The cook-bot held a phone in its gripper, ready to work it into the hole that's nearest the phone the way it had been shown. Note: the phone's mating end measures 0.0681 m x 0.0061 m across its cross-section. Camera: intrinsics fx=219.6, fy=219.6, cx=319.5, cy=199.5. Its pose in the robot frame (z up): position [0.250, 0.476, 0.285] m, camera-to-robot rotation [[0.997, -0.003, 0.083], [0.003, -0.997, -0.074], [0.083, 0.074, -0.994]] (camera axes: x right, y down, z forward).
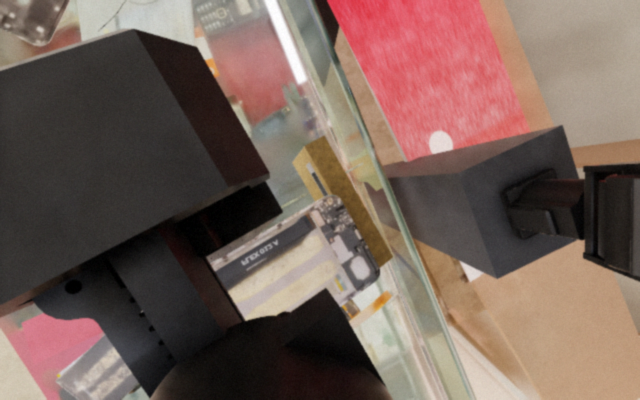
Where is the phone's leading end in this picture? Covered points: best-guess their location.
(359, 233)

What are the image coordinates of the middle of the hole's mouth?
(333, 208)

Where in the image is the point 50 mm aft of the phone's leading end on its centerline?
(297, 274)

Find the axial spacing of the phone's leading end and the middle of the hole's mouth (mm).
8 mm

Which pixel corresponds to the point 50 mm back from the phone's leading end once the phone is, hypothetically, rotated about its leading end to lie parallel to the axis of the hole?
(298, 277)

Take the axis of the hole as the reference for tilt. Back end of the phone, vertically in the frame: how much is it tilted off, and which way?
2°, up

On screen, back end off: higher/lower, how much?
Higher, 2°

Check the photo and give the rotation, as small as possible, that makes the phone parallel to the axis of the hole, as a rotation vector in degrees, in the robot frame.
[-2, 4, 1]

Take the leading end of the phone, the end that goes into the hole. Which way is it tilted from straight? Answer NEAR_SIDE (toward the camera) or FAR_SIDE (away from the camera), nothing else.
NEAR_SIDE

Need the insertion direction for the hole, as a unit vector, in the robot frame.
[0.83, 0.49, -0.26]

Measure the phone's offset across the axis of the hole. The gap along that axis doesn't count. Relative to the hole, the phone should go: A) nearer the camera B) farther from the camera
B

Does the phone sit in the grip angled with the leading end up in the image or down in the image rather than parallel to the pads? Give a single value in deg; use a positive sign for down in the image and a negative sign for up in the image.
-1

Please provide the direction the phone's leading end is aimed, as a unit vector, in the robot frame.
[0.85, 0.49, -0.17]

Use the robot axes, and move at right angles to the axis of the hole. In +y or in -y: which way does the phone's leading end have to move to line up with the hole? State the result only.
+y

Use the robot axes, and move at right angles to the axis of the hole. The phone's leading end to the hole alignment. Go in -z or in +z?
-z
